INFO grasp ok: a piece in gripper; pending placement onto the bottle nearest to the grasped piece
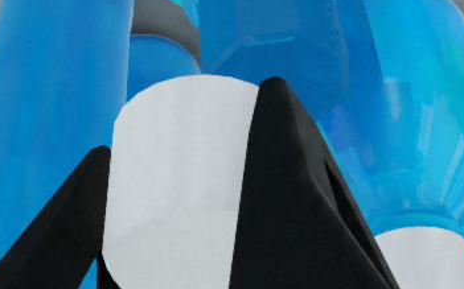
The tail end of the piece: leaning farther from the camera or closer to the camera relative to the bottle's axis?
Closer
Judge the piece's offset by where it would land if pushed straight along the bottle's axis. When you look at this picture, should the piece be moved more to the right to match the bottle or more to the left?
right
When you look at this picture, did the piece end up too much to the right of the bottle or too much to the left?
left
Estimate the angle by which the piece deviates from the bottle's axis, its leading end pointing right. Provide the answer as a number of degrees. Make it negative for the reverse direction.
0.5
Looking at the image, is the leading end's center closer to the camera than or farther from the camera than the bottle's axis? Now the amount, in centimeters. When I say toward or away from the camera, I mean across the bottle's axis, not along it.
0.73 cm farther
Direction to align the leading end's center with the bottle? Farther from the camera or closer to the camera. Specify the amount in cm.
0.73 cm closer
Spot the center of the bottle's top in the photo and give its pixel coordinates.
(276, 84)
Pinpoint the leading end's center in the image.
(202, 139)
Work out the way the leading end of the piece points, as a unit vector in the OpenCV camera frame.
[0.04, -0.62, 0.79]
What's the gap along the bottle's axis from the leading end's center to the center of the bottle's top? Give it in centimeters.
0.44 cm
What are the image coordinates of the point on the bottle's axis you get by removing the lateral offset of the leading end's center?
(279, 104)
